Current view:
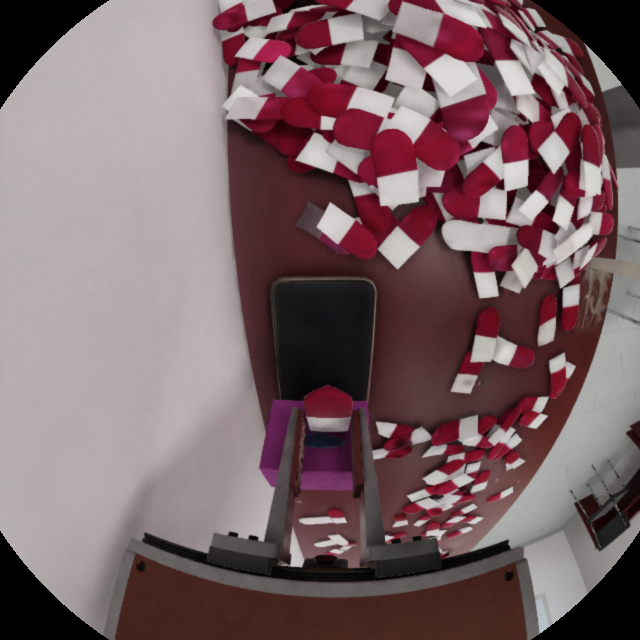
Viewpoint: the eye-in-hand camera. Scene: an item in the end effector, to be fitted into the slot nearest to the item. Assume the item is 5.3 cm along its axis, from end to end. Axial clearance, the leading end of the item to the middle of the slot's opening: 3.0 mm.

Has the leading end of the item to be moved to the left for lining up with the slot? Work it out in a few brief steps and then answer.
Leading end at [329, 428], slot at [317, 439]
Gap along the axis ≈ 3.0 mm
Pushed straight in, it lands at [329, 430]
Its miss has a component of 12.3 px to the right
Scale that way ≈ 1.61 px/mm
Offset = 12.3 / 1.61 = 7.6 mm
Answer: Yes
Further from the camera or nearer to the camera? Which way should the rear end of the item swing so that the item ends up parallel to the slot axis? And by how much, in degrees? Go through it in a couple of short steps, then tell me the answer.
Leading end at [329, 428]
50 mm back along its center line: [327, 391]
If it were straight, that would be at [326, 376]
The difference has a component of 14.8 px nearer to the camera
At about 1.62 px/mm, that's 14.8 / 1.62 = 9.1 mm
Its rear end leans asin(9.1 / 50) = 10° that way, so its leading end points further from the camera
Answer: Further, 10 degrees
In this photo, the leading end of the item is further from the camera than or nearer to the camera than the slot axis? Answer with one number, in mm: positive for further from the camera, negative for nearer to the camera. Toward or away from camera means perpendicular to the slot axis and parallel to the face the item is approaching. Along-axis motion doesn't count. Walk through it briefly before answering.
Leading end at [329, 428], slot at [317, 439]
Gap along the axis ≈ 3.0 mm
Pushed straight in, it lands at [329, 430]
Its miss has a component of 8.0 px further from the camera
Scale that way ≈ 1.36 px/mm
Offset = 8.0 / 1.36 = 5.9 mm
Answer: 5.9
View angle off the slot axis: 28 degrees
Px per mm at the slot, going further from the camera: 1.4
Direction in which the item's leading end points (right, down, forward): [0.04, 0.68, 0.73]
